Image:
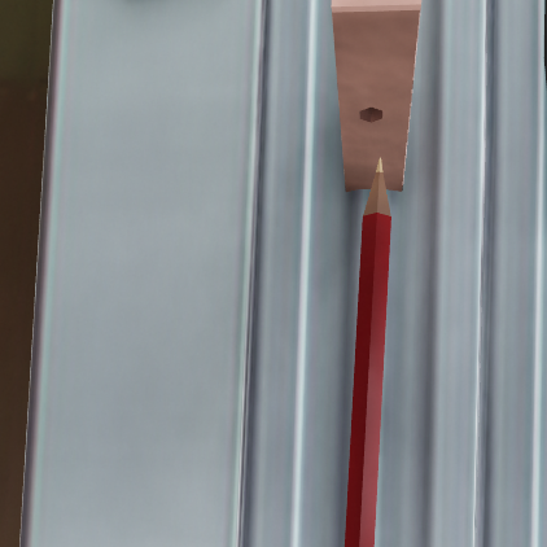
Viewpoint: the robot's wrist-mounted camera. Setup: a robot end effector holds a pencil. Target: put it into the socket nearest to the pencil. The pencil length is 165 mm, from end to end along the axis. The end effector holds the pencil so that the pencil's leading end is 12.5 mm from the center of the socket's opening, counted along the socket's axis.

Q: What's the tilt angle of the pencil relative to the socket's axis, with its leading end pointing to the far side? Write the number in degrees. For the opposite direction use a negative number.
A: 1

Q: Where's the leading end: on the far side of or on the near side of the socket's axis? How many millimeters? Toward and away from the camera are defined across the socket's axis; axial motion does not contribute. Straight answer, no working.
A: 1.9 mm to the near side

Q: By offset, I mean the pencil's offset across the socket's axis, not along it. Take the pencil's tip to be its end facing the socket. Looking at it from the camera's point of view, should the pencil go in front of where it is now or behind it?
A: behind

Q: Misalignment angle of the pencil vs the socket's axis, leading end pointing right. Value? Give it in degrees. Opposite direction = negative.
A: 1

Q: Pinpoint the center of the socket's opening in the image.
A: [371, 114]

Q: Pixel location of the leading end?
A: [380, 158]

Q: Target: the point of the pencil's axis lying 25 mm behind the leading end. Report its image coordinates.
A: [375, 255]

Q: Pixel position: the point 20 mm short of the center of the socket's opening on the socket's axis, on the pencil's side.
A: [368, 191]

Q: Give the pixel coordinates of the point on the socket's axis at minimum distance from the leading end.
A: [369, 162]

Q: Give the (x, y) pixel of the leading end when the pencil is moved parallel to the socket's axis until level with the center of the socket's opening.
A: [381, 110]

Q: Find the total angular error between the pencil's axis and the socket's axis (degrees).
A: 1
